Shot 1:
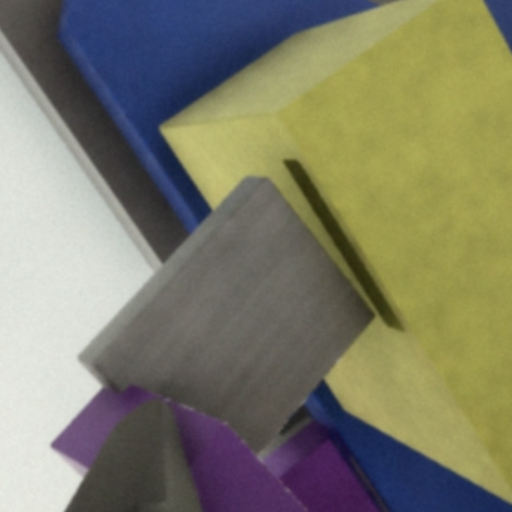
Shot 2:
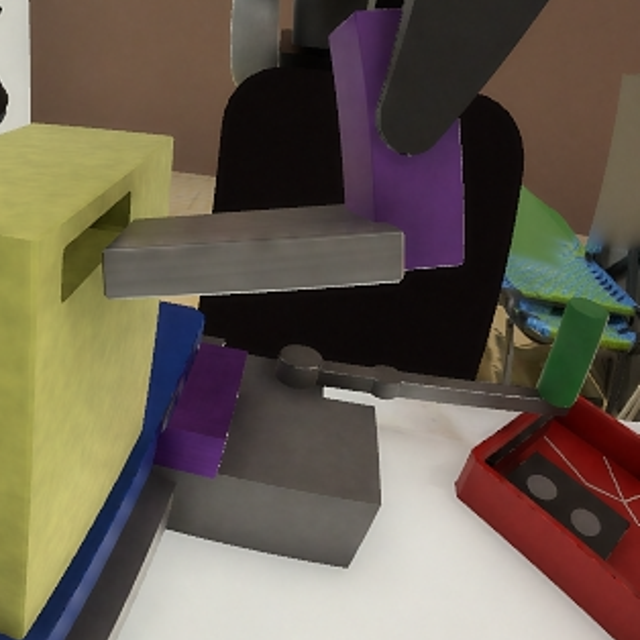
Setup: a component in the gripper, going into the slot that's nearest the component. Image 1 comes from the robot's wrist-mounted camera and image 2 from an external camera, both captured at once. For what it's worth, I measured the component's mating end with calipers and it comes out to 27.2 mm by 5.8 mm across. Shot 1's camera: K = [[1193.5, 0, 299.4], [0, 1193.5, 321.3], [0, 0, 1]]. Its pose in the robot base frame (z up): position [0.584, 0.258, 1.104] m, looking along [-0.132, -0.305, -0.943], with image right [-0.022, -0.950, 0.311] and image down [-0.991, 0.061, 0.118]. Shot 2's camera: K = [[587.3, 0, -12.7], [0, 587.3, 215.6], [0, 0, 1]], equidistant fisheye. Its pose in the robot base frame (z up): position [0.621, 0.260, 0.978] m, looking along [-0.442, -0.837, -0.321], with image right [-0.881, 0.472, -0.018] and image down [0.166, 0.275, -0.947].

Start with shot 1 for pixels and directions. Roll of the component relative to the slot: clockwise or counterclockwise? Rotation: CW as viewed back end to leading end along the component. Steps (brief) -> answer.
Across its leading end, its midline runs from (257, 173) to (367, 313)
Matched to the slot, that would run from (249, 173) to (376, 314)
So it's rolled about 10° clockwise
So: Clockwise
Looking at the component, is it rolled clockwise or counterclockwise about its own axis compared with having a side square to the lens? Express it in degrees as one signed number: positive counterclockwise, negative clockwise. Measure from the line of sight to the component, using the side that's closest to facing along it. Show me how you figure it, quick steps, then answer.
Across its leading end, its midline runs from (257, 173) to (367, 313)
Square to the camera, that would run from (240, 180) to (388, 311)
So it's rolled about 28° clockwise
So: -28
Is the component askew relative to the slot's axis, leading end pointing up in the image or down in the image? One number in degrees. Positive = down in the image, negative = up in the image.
-12
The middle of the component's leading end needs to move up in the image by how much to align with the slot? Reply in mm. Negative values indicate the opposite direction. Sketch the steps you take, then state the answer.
Leading end at (314, 246), slot at (344, 246)
Gap along the axis ≈ 3.4 mm
Pushed straight in, it lands at (333, 231)
Its miss has a component of 18.1 px up in the image
Scale that way ≈ 7.24 px/mm
Offset = 18.1 / 7.24 = 2.5 mm
So: -2.5
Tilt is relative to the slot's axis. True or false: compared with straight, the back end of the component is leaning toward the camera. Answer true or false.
true
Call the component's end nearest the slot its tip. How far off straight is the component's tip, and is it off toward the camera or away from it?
7°, away from the camera
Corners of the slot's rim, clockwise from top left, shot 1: (281, 159), (298, 159), (406, 333), (386, 326)
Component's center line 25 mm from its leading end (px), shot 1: (195, 379)
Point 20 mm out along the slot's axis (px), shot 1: (228, 331)
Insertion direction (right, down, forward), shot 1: [0.79, -0.58, 0.19]
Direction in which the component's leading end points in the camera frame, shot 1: [0.63, -0.72, 0.29]
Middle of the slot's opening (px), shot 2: (101, 239)
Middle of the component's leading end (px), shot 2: (119, 253)
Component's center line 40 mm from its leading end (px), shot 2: (414, 233)
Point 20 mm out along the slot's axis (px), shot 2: (245, 263)
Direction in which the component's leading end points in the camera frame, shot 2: [-0.93, 0.07, 0.37]
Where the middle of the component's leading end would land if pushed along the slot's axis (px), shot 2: (95, 249)
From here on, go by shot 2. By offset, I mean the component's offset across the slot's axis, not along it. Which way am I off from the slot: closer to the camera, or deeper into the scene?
Closer to the camera.
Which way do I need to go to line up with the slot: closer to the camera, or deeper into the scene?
Deeper into the scene.
